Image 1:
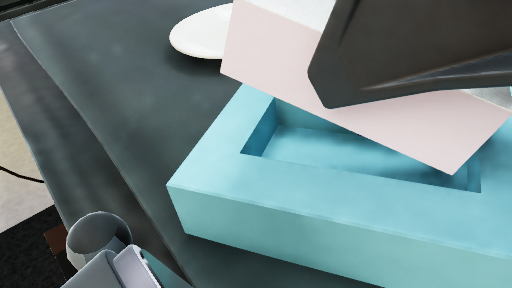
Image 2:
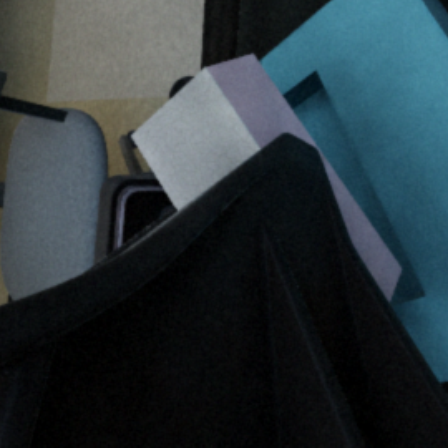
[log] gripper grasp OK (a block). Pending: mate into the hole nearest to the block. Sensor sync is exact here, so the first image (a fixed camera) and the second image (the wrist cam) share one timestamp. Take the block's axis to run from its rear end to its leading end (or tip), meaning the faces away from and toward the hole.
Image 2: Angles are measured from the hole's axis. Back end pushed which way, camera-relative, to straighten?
Away from the camera.
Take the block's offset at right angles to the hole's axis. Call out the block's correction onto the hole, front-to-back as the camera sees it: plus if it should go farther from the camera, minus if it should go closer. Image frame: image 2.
-1 mm
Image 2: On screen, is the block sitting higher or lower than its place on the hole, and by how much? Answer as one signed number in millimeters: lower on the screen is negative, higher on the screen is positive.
+4 mm
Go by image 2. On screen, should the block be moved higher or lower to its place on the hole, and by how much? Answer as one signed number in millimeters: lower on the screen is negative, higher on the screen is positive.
-4 mm
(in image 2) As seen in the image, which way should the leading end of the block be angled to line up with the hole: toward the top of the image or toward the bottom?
bottom
